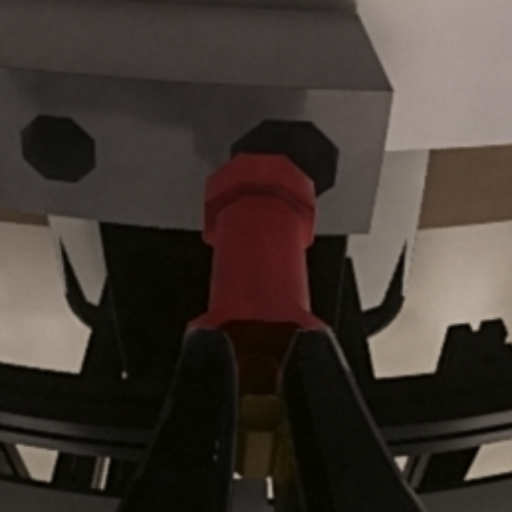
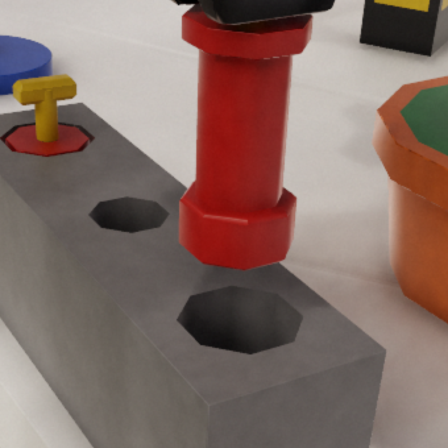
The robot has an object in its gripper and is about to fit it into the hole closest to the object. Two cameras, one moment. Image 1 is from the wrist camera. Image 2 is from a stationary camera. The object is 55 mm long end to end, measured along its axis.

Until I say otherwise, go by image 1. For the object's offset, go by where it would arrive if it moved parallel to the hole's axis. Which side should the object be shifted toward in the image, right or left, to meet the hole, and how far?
Right, 5.0 mm
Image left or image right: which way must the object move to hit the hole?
Image right
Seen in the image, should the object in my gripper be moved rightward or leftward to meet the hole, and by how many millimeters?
Rightward, 5.0 mm
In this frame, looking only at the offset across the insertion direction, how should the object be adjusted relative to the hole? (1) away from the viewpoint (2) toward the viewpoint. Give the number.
1
